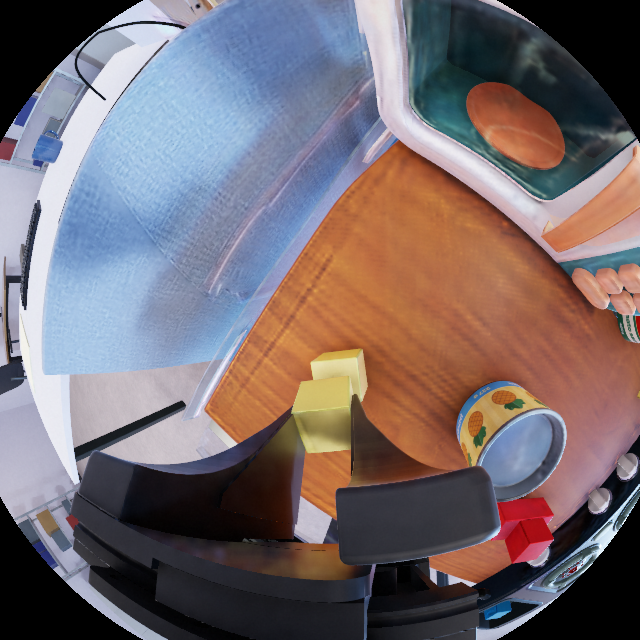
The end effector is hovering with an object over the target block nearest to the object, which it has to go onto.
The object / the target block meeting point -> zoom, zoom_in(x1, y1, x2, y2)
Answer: zoom_in(270, 310, 400, 440)
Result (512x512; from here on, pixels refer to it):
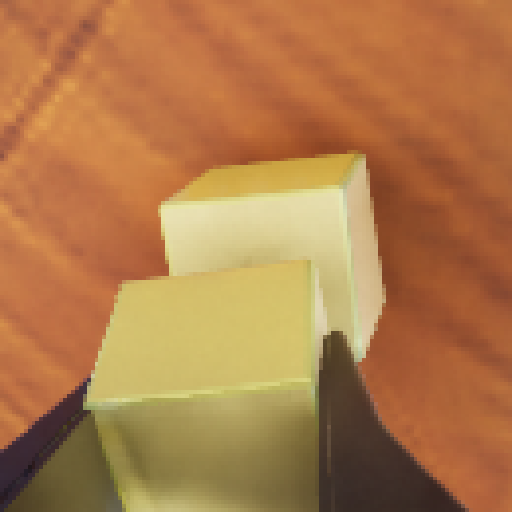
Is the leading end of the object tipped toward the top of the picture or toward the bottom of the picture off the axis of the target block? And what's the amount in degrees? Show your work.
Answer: Leading end at (236, 351)
20 mm back along its center line: (227, 437)
If it were straight, that would be at (201, 405)
The difference has a component of 31.7 px toward the bottom of the picture
At about 6.51 px/mm, that's 31.7 / 6.51 = 4.9 mm
Its tail end leans asin(4.9 / 20) = 14° that way, so its leading end points toward the top of the picture
Final answer: up, 14 deg
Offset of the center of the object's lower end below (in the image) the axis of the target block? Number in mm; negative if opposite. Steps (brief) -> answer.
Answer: Leading end at (236, 351), target block at (260, 284)
Gap along the axis ≈ 6.8 mm
Pushed straight on, it lands at (247, 335)
Its miss has a component of 51.6 px toward the bottom of the picture
Scale that way ≈ 5.93 px/mm
Offset = 51.6 / 5.93 = 8.7 mm
Final answer: 8.7
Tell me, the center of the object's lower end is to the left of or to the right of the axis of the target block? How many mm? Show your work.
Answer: Leading end at (236, 351), target block at (260, 284)
Gap along the axis ≈ 6.8 mm
Pushed straight on, it lands at (247, 335)
Its miss has a component of 13.1 px left
Scale that way ≈ 6.25 px/mm
Offset = 13.1 / 6.25 = 2.1 mm
Final answer: left, 2.1 mm
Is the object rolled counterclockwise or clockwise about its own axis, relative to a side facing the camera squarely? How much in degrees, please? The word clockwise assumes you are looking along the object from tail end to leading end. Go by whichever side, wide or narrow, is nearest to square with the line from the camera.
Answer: counterclockwise, 16 deg
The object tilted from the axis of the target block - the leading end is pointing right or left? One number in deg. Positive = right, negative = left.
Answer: -10
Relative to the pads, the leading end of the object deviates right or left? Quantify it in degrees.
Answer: 0 deg
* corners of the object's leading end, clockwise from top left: (120, 279), (313, 252), (345, 414), (169, 435)
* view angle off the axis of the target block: 22 deg
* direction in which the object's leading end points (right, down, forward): [0.10, -0.32, 0.94]
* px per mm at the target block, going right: 6.3
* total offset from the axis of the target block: 9.0 mm
